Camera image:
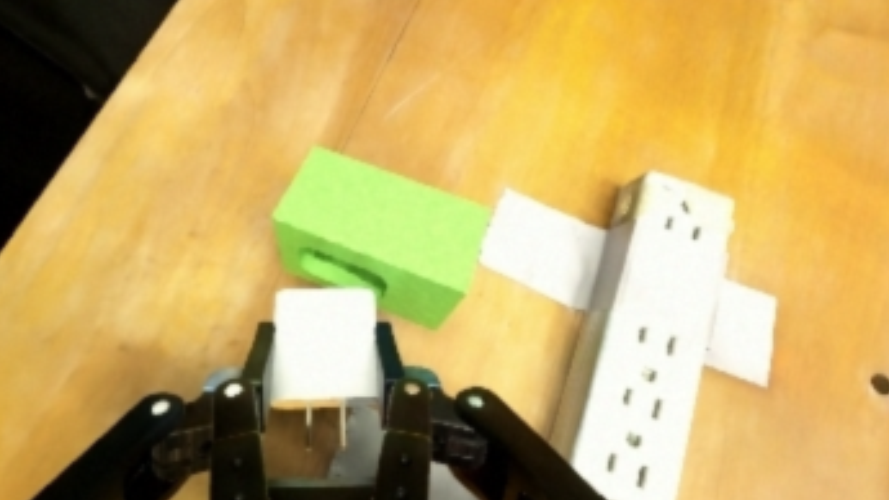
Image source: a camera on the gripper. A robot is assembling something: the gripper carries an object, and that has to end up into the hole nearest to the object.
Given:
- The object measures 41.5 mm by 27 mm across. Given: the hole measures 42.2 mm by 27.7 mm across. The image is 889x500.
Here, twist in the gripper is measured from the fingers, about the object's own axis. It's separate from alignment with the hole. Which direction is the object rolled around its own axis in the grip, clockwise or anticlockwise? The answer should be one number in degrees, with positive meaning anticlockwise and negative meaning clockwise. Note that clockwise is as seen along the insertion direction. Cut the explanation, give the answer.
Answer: 0

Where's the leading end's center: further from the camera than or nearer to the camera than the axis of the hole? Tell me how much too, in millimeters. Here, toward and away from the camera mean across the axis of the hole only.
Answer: Can't tell exactly from this view: probably between 4 mm nearer and 9 mm further. I'd look again from closer, or from another side.

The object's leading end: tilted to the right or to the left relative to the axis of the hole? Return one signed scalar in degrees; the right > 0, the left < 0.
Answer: -24

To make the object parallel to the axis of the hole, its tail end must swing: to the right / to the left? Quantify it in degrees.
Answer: 24° left

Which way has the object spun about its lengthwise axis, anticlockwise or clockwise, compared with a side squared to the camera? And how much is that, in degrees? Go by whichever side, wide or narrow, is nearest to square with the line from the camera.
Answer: 0°

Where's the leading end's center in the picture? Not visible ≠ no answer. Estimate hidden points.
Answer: (325, 299)

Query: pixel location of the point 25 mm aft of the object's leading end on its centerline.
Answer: (325, 358)

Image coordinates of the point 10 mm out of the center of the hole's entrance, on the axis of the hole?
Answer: (332, 293)

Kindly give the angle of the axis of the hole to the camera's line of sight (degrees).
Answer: 68

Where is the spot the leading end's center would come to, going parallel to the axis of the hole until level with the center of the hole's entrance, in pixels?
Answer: (338, 272)
